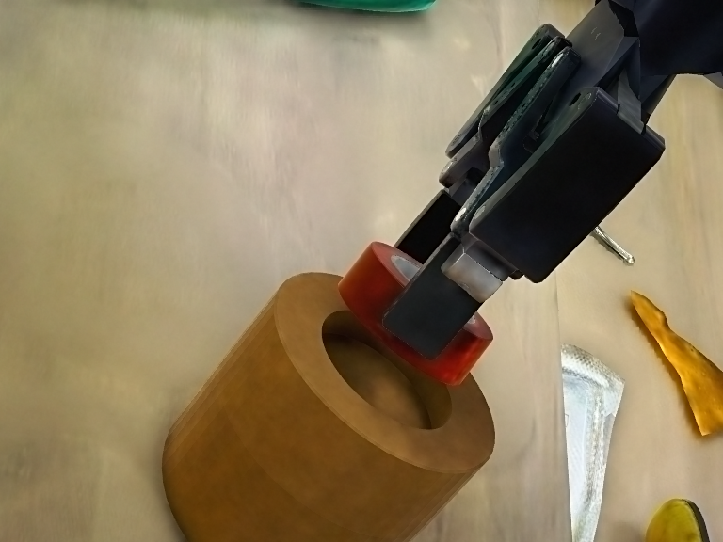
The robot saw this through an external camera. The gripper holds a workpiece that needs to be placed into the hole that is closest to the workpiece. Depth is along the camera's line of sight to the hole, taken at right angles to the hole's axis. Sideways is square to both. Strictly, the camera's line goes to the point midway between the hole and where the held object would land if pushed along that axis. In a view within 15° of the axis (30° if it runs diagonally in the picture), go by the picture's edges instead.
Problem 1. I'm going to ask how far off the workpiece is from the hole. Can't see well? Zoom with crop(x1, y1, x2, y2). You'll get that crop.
crop(230, 260, 470, 500)
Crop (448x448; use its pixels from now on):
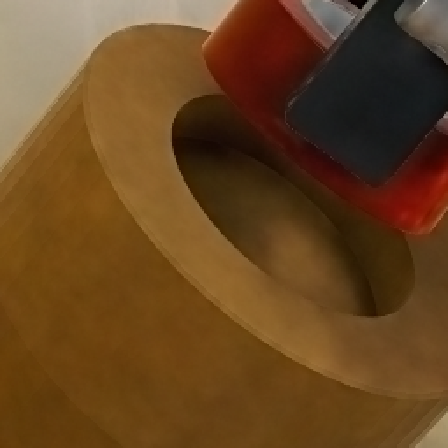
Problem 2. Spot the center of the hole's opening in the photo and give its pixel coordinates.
(295, 202)
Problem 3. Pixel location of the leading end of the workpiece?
(315, 138)
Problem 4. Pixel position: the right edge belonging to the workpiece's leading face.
(430, 233)
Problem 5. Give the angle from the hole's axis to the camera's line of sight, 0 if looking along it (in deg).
62°
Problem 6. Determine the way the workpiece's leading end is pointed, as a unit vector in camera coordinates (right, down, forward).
[-0.62, 0.76, 0.20]
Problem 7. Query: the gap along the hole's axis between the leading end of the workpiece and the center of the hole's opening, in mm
10.2 mm
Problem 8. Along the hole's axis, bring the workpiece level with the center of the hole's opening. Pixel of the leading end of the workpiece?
(282, 176)
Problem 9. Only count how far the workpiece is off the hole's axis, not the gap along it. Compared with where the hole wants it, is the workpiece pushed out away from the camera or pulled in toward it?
Pushed out
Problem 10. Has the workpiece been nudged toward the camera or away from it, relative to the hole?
Away from it
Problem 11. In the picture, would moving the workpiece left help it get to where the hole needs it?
No
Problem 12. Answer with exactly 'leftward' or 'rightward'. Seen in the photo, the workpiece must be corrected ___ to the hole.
rightward
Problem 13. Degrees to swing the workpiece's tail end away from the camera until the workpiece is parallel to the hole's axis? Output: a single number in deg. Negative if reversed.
-15
